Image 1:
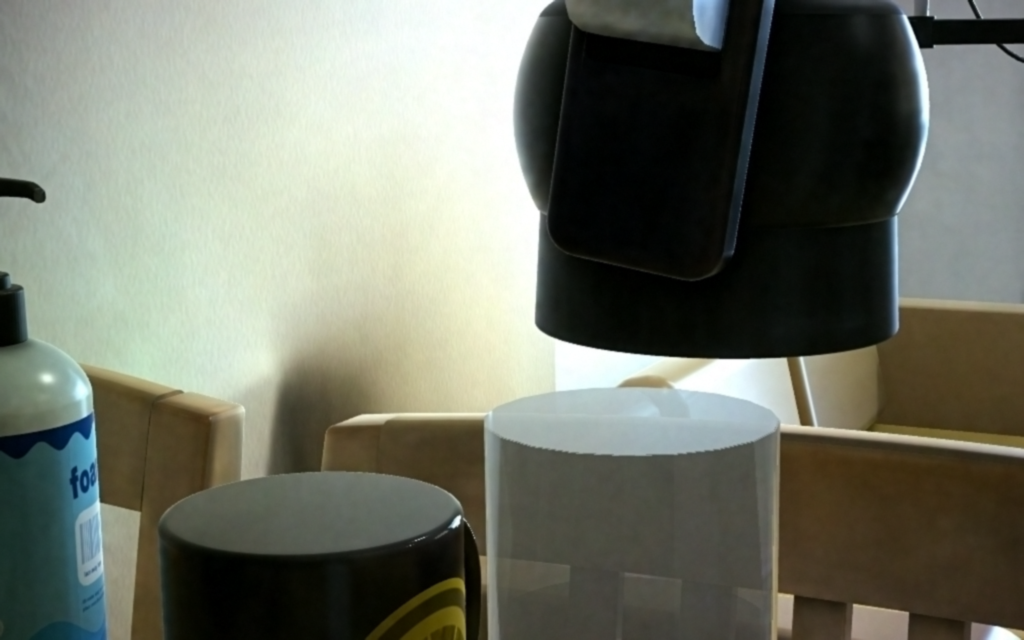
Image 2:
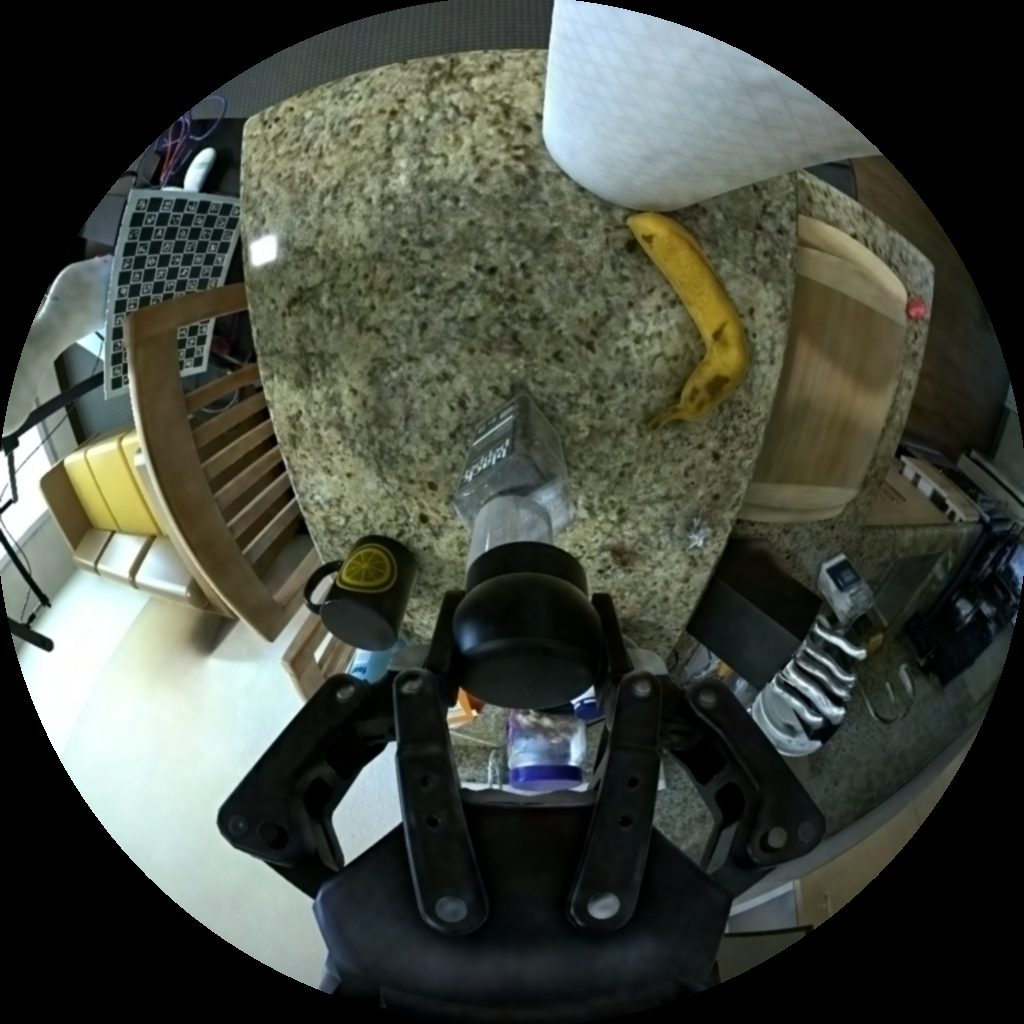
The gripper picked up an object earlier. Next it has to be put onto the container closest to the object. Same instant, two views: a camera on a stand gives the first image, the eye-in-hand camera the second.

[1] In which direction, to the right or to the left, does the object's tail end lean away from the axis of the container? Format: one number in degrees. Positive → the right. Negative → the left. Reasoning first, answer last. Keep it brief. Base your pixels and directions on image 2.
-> Leading end at (526, 587)
30 mm back along its center line: (525, 651)
If it were straight, that would be at (525, 652)
The difference has a component of 0.3 px to the left
At about 2.99 px/mm, that's 0.3 / 2.99 = 0.1 mm
Its tail end leans asin(0.1 / 30) = 0° that way
Answer: 0

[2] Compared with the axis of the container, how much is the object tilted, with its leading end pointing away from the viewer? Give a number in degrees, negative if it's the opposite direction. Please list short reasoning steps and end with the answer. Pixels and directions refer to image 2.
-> Leading end at (526, 587)
30 mm back along its center line: (525, 651)
If it were straight, that would be at (525, 652)
The difference has a component of 0.4 px toward the viewer
At about 1.55 px/mm, that's 0.4 / 1.55 = 0.3 mm
Its tail end leans asin(0.3 / 30) = 1° that way, so its leading end points away from the viewer
Answer: 1

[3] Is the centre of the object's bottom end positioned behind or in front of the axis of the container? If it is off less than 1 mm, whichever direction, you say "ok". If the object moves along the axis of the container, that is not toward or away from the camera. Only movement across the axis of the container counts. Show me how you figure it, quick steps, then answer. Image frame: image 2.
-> Image 2: leading end at (526, 587), container at (510, 583)
Image 1: leading end at (714, 324), container at (630, 417)
Let g be the gap along the axis, d the offset away from image 2's camera, and s the offset to the right in image 2
s ≈ 6.6 mm
In image 2 it looks 1.2 mm out along the axis: 0.73 g + 0.68 d - 0.02 s = 1.2
In image 1 it looks 11.1 mm across the axis (right is positive): -0.92 d - 0.38 s = 11.1
Solving: g = 15.6 mm, d = -14.8 mm
Answer: In front

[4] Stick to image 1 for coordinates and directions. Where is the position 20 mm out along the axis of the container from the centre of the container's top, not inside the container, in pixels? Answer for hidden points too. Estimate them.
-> (630, 278)

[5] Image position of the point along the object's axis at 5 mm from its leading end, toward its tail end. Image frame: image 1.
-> (714, 287)

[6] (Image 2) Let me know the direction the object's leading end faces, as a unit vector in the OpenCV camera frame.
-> [0.04, -0.57, 0.82]

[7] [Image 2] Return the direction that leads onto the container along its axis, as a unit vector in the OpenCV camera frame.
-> [0.03, -0.58, 0.81]

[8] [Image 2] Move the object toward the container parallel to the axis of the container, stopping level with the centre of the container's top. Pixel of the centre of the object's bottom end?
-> (526, 560)

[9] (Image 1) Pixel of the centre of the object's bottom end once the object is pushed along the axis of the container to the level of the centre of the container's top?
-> (713, 438)
